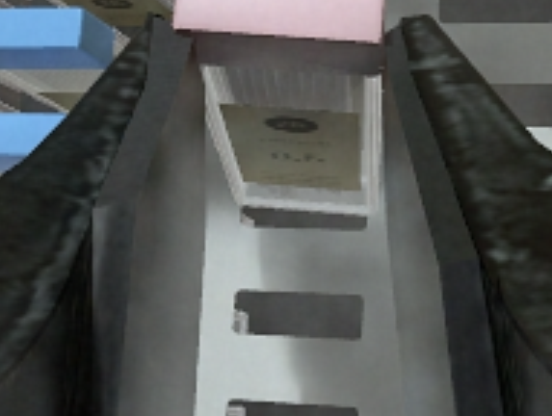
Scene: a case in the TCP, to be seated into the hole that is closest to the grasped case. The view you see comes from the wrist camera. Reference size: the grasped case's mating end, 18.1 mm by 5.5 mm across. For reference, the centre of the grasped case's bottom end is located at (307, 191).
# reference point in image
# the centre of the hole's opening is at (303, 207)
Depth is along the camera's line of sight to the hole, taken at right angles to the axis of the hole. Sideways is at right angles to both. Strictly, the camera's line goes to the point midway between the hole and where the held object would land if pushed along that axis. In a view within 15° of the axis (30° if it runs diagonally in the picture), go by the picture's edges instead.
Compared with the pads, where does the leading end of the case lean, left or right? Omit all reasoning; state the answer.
Right
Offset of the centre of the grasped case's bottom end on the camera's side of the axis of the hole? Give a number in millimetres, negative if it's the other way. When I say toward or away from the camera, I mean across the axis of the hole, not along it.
2.3
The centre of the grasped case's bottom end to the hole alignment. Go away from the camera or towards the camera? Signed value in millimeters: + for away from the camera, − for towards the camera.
2.3
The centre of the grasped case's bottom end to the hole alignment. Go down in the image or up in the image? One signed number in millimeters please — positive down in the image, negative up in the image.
2.0
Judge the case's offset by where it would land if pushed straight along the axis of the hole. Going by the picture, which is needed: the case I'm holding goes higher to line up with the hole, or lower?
lower
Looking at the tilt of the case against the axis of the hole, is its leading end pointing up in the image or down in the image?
Down
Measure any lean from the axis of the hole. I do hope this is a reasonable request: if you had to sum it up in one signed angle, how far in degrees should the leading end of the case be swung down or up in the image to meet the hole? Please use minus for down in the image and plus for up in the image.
+9°
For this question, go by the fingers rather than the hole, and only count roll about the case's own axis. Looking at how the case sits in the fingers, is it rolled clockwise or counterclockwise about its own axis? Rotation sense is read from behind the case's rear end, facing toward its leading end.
Clockwise
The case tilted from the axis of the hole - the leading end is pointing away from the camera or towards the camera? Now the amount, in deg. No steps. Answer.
10° away
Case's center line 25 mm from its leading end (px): (300, 144)
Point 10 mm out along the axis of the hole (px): (283, 195)
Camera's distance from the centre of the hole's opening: 22.1 cm
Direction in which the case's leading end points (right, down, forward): [0.07, 0.37, 0.93]
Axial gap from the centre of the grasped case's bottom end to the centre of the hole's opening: 9.4 mm
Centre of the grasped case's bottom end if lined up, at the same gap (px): (284, 195)
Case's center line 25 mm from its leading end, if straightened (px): (250, 155)
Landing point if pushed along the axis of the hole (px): (325, 202)
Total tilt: 13°
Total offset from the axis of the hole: 3.1 mm
